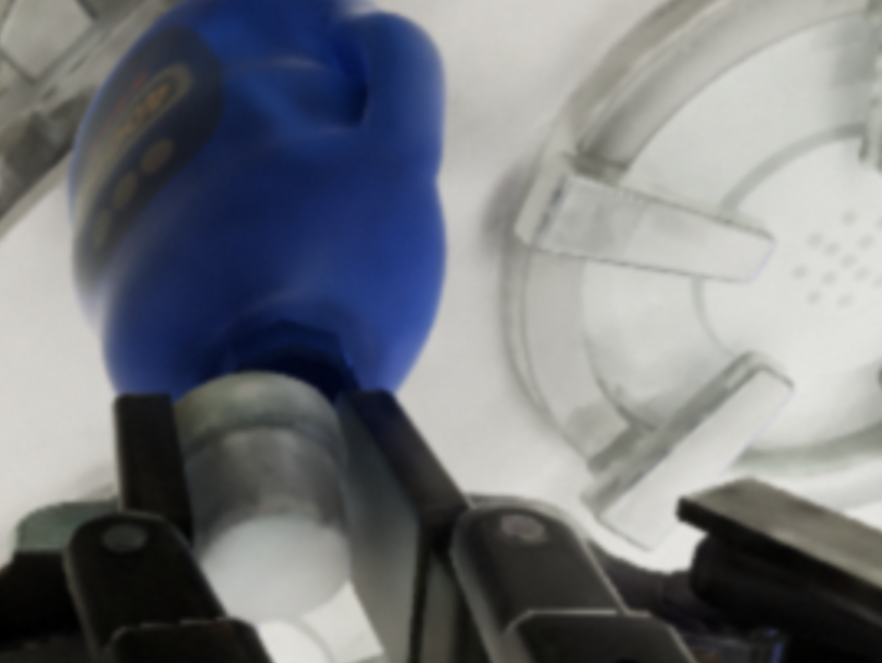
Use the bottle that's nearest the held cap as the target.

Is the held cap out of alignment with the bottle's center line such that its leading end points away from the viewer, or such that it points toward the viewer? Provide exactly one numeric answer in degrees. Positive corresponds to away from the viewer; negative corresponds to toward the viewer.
-7
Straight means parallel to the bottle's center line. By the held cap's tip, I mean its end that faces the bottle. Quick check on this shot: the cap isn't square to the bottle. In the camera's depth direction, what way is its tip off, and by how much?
Toward the camera, 7°
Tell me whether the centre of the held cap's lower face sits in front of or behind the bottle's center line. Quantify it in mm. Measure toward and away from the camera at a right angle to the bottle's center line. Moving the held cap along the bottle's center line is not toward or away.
Behind, 2.1 mm
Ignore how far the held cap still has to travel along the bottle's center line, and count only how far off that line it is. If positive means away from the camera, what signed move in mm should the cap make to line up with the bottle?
-2.1 mm
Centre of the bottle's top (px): [291, 408]
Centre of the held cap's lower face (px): [246, 443]
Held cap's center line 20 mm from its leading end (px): [270, 550]
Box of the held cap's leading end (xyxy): [152, 369, 339, 511]
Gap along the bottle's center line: 2.4 mm
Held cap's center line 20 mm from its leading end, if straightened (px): [265, 534]
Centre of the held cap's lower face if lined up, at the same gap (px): [294, 418]
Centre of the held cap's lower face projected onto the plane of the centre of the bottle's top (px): [243, 433]
